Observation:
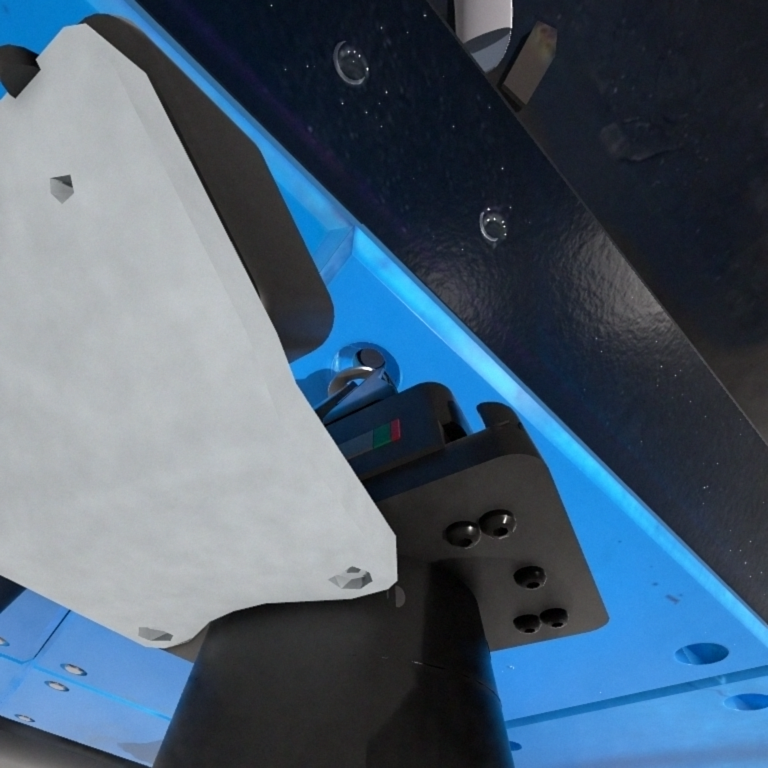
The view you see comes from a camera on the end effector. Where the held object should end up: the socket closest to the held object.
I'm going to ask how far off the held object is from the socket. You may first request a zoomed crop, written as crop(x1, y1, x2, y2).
crop(300, 300, 430, 430)
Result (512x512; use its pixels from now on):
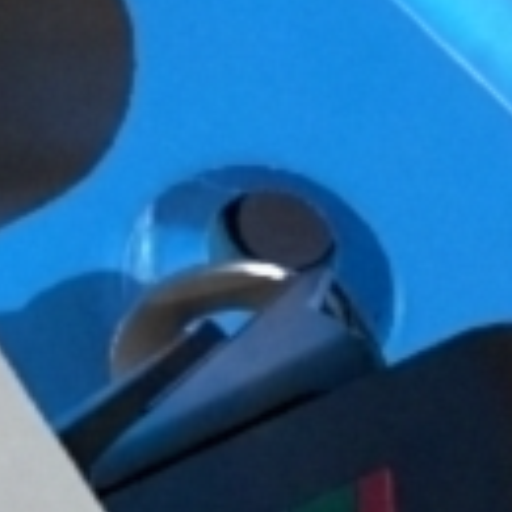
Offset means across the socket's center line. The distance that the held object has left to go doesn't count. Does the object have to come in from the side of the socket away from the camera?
No
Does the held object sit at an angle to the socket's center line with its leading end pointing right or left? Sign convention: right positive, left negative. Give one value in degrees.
-17.0
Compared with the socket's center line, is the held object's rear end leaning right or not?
yes
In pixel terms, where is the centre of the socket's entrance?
(255, 296)
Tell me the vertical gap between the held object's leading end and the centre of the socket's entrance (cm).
2.18 cm
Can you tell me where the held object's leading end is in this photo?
(229, 357)
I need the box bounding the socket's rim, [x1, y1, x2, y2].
[121, 165, 391, 413]
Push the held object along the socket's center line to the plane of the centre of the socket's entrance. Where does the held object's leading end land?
(255, 283)
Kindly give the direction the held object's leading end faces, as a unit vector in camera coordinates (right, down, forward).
[-0.17, -0.55, 0.81]
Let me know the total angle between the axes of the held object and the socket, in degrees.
17.0°
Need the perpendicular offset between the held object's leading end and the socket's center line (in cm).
0.21 cm
